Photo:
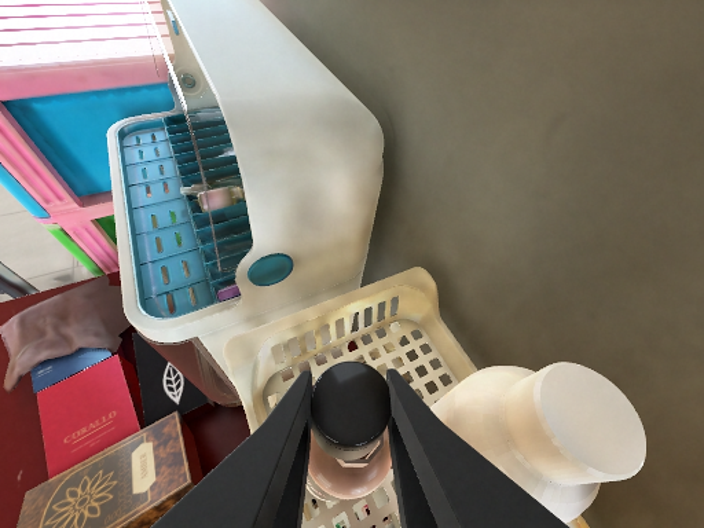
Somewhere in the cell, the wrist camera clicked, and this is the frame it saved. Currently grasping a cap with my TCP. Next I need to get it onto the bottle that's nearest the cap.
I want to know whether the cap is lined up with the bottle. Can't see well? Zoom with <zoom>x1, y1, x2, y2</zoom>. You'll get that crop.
<zoom>260, 340, 410, 490</zoom>
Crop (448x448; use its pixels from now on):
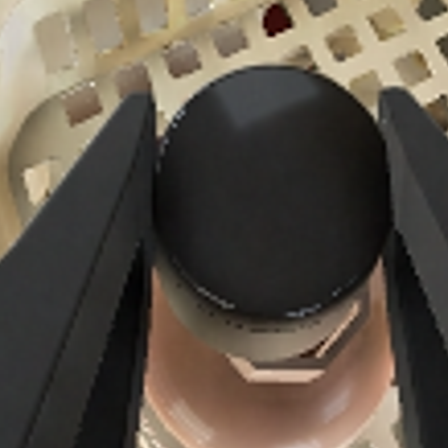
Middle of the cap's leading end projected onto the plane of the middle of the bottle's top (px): (257, 246)
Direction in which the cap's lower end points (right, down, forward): [-0.02, 0.66, 0.75]
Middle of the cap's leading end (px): (263, 233)
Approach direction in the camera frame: [-0.09, 0.60, 0.79]
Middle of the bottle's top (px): (290, 275)
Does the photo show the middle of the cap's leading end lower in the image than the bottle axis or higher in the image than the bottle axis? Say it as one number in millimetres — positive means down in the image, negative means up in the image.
-3.2
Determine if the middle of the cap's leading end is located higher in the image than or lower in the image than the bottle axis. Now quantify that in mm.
Higher, 3.2 mm
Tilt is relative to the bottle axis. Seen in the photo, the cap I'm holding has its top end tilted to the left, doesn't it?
Yes
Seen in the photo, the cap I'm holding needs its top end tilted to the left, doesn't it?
No
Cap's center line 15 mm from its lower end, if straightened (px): (274, 205)
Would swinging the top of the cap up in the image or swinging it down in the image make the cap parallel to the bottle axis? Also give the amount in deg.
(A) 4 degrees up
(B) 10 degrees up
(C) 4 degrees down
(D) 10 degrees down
C
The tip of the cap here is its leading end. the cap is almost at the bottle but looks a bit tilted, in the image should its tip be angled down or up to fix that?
its tip should be angled up.
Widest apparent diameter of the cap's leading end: 237 px
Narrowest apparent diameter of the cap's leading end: 218 px
